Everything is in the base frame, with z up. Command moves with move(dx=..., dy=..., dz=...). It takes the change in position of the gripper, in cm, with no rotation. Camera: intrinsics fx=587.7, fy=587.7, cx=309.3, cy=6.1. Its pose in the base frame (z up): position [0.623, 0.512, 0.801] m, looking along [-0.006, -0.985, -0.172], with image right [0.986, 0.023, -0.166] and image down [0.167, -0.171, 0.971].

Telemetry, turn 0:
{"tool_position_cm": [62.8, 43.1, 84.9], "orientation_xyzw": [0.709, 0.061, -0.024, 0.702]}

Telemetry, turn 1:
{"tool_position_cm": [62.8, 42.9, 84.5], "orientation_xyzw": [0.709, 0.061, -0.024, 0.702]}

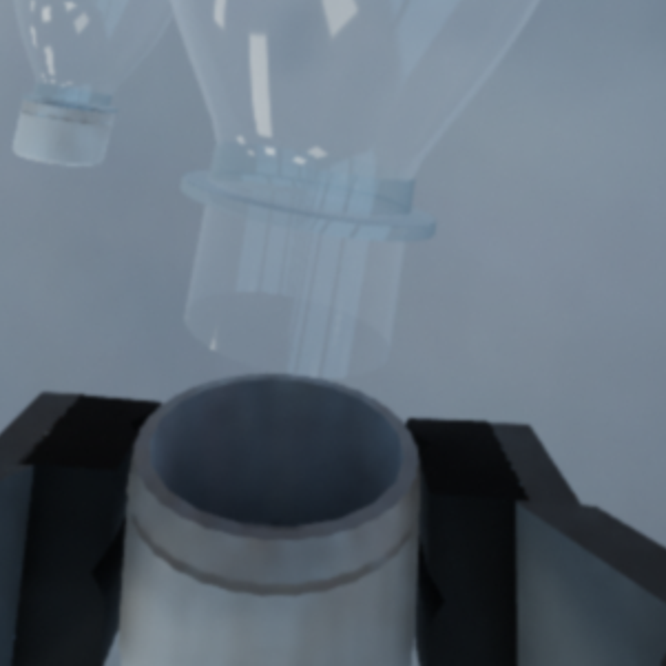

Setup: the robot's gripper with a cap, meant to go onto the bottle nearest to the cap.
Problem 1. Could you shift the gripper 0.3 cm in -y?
move(dx=0.0, dy=-0.3, dz=0.0)

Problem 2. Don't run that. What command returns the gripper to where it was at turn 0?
move(dx=0.0, dy=0.2, dz=0.4)

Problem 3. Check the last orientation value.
[0.709, 0.061, -0.024, 0.702]
